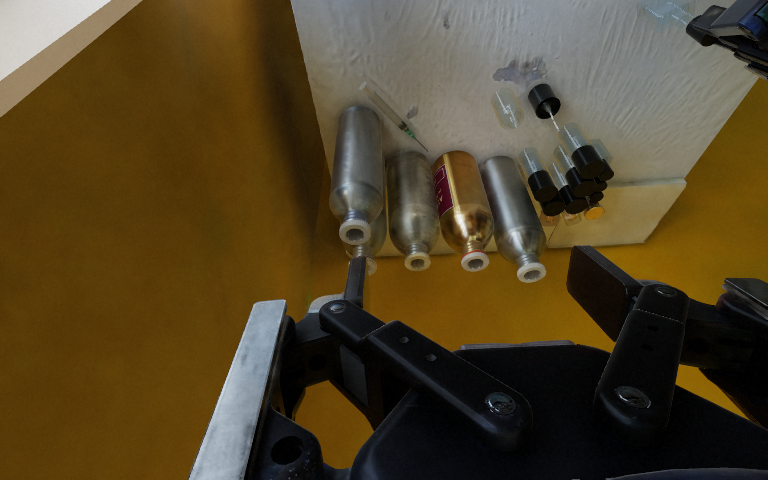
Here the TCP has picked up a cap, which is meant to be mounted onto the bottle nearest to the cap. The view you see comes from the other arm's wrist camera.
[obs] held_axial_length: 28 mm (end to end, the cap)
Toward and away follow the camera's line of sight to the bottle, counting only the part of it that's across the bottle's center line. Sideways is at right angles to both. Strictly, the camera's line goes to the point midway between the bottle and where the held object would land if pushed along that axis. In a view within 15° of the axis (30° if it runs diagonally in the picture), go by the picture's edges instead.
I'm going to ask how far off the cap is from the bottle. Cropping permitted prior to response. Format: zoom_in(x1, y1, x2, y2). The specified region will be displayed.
zoom_in(650, 0, 750, 100)
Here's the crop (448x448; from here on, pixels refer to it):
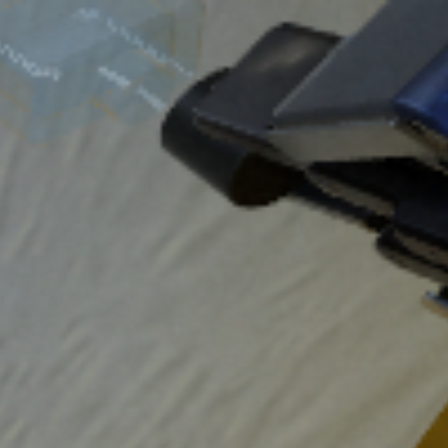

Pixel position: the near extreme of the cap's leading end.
(182, 94)

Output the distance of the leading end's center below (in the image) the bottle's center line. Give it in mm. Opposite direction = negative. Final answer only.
-3.8

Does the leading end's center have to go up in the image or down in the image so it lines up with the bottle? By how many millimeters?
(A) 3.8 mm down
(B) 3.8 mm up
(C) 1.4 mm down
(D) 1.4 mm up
A

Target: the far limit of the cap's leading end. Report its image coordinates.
(235, 130)

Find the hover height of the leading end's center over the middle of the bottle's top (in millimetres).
19.5 mm

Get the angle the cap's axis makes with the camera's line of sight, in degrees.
43°

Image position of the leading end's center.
(209, 112)

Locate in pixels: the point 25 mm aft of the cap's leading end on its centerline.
(274, 159)

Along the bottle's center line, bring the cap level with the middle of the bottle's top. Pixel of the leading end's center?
(162, 81)

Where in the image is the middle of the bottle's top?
(145, 96)

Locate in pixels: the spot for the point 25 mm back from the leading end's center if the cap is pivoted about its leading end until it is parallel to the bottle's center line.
(275, 155)
